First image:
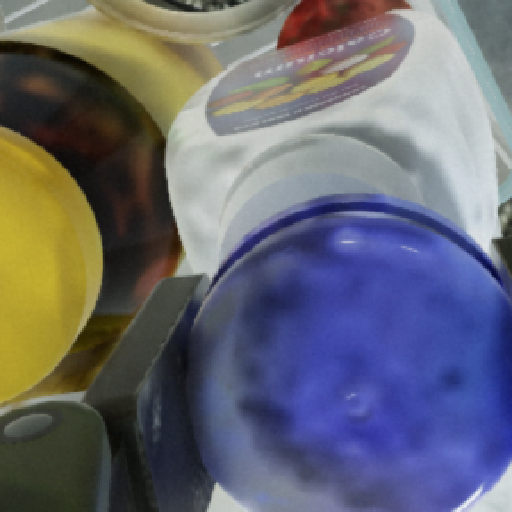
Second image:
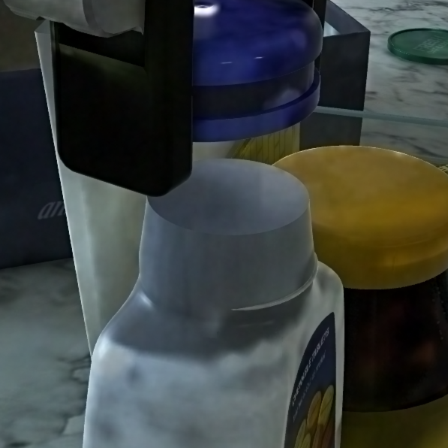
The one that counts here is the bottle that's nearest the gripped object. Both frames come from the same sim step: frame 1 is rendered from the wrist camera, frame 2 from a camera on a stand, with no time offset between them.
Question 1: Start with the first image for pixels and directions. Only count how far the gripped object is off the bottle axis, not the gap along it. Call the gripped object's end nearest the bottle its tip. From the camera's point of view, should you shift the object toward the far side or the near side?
The near side
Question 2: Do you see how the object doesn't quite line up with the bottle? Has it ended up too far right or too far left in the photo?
It's ended up too far right.
